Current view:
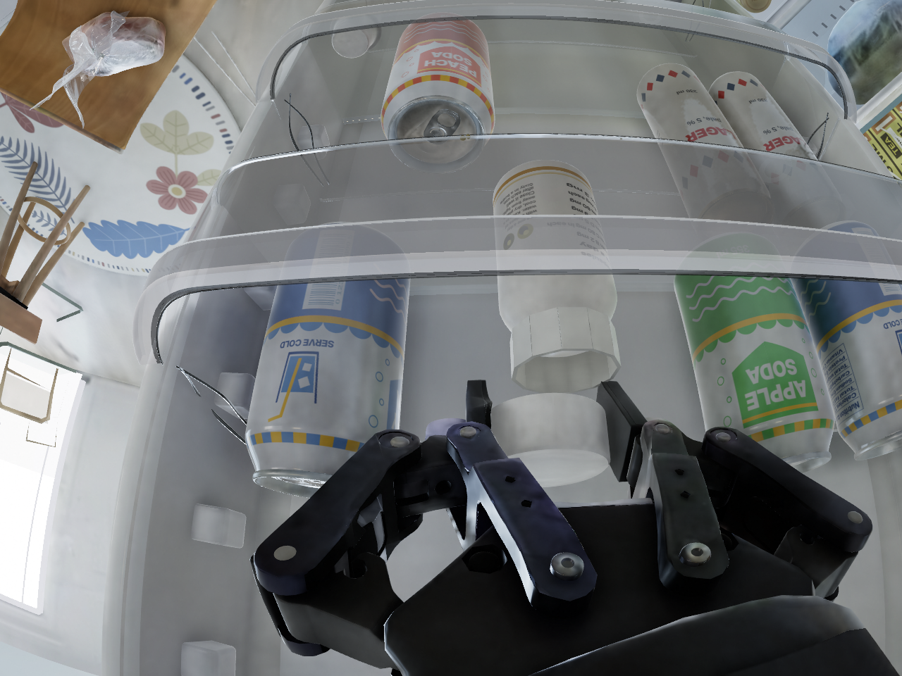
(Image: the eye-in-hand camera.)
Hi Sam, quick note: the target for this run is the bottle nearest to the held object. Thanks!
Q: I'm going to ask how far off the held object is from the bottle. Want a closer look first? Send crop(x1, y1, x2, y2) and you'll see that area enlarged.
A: crop(410, 260, 670, 520)
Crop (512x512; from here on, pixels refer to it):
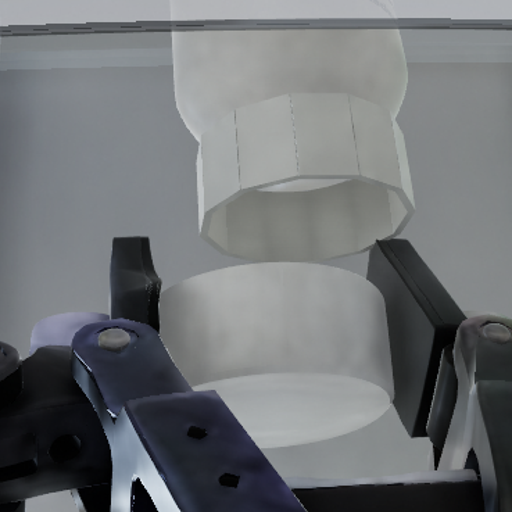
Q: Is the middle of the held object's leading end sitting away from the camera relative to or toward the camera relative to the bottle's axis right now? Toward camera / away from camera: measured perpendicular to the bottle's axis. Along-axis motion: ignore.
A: away
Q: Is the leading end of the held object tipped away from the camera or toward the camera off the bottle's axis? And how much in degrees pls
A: 6.3 degrees away
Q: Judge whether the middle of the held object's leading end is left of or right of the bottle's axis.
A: left
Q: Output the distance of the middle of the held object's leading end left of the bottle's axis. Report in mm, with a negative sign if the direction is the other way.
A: +9.0
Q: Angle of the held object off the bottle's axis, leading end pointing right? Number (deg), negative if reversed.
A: -1.0
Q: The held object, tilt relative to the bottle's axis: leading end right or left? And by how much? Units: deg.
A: 1.0 degrees left
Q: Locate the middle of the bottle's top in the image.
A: (307, 224)
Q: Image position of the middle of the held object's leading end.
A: (263, 317)
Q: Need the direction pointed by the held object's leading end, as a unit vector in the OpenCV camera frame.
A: [0.03, -0.82, 0.57]
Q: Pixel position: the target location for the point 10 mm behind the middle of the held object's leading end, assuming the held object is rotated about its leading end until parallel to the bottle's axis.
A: (265, 371)
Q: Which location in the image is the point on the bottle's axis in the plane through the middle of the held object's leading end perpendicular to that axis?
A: (313, 293)
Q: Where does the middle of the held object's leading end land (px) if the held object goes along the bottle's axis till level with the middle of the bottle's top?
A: (259, 253)
